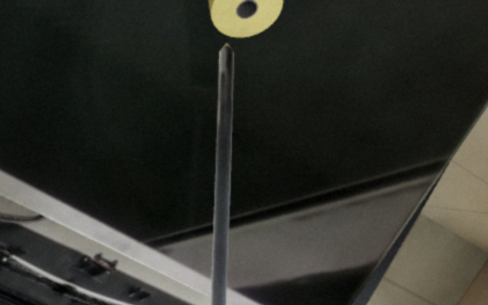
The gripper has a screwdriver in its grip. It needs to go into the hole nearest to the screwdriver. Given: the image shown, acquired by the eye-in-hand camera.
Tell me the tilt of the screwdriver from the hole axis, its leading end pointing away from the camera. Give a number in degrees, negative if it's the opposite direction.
2.8

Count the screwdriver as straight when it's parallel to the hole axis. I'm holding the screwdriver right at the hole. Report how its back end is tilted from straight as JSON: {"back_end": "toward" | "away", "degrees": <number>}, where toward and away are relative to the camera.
{"back_end": "toward", "degrees": 2.8}

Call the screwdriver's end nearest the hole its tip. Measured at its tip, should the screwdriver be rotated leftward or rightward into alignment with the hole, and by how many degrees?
Leftward, 8.8°

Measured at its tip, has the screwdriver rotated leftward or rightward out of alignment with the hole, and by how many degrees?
Rightward, 8.8°

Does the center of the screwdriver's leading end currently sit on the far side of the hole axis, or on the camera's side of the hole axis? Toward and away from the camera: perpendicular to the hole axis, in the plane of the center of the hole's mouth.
Far side

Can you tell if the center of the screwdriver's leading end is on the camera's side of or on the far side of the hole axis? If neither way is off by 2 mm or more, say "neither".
Far side

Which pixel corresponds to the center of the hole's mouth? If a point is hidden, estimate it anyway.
(246, 9)

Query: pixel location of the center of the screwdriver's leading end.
(226, 42)

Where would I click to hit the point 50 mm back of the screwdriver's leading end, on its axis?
(222, 237)

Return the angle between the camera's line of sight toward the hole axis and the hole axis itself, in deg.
50.0°

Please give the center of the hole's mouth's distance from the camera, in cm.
14.4 cm

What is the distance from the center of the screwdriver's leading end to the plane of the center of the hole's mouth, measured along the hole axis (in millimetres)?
5.1 mm

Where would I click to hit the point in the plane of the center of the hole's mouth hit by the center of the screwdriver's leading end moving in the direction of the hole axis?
(224, 23)
